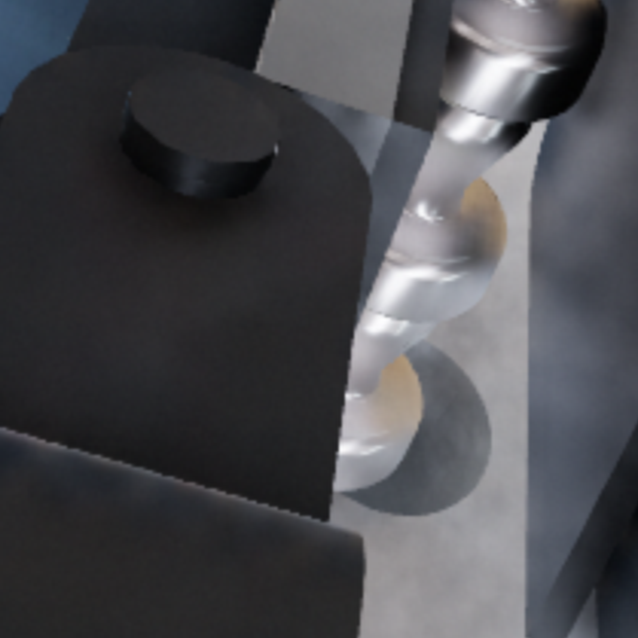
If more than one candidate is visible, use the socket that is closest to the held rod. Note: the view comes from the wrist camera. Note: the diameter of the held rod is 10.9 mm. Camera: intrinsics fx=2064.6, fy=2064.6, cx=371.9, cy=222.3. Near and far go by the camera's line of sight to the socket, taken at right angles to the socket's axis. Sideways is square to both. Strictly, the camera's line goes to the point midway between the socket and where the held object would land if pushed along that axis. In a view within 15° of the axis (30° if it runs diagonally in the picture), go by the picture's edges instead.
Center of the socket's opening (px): [391, 418]
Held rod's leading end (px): [321, 426]
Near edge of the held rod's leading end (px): [282, 480]
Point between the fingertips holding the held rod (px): [507, 36]
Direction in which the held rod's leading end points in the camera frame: [-0.29, 0.69, 0.66]
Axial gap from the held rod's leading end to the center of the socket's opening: 3 mm
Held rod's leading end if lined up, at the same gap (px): [405, 398]
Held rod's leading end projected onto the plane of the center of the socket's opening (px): [308, 446]

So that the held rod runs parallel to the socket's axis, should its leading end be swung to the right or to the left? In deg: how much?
Left, 6 deg

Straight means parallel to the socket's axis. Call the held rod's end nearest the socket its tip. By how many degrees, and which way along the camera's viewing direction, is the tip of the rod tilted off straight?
7° toward the camera

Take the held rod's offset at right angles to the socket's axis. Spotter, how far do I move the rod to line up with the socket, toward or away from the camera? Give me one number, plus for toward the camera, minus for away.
-6 mm

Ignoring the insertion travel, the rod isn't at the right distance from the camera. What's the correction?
Move it farther from the camera.
